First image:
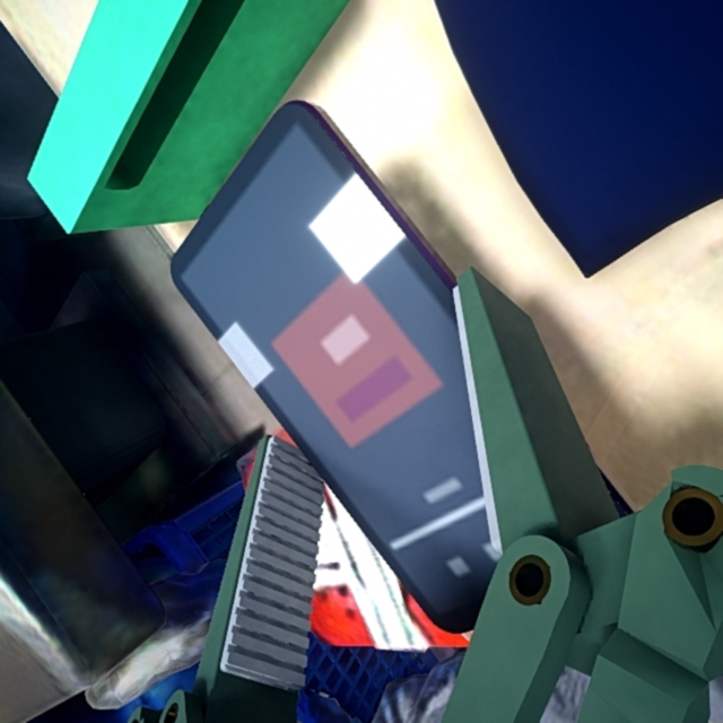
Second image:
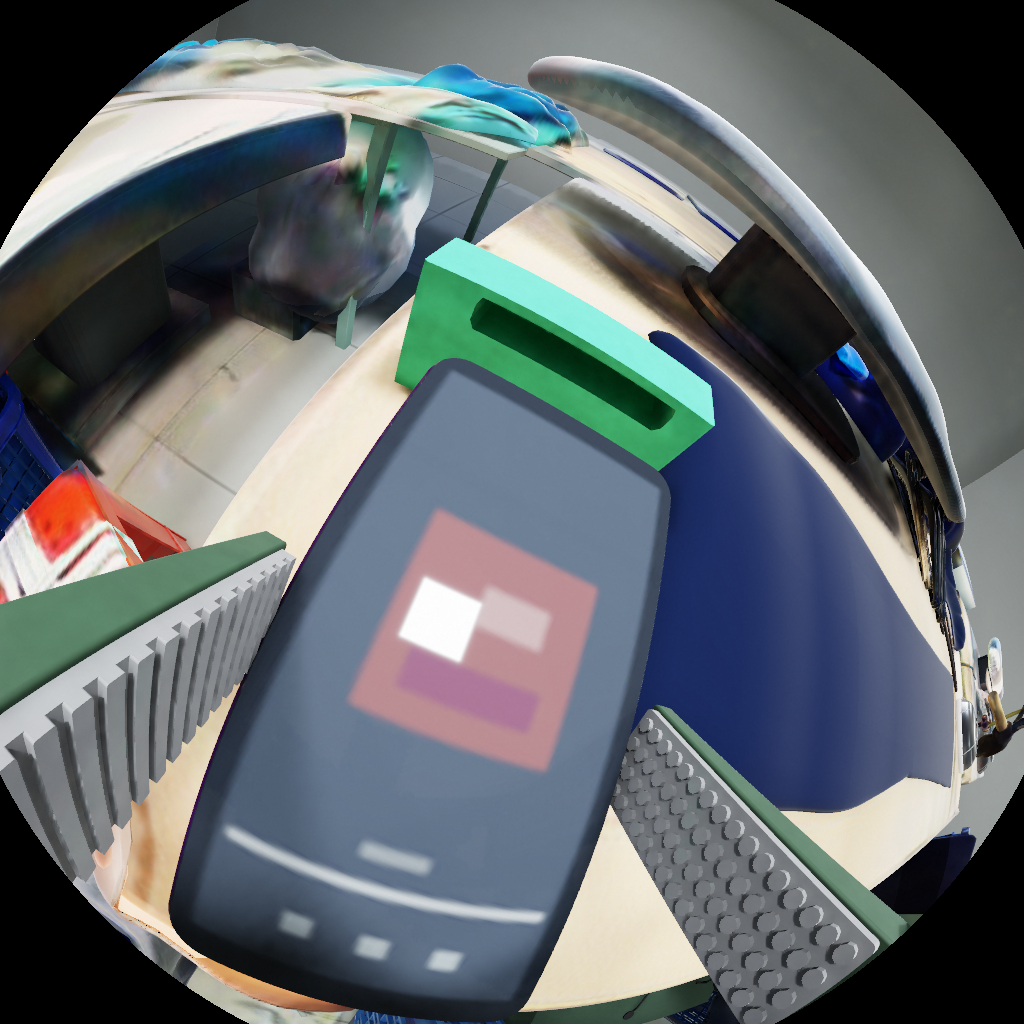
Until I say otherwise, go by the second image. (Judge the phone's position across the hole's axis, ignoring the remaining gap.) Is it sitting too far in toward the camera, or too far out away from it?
Too far in toward the camera
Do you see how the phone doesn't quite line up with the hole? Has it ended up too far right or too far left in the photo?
It's ended up too far right.
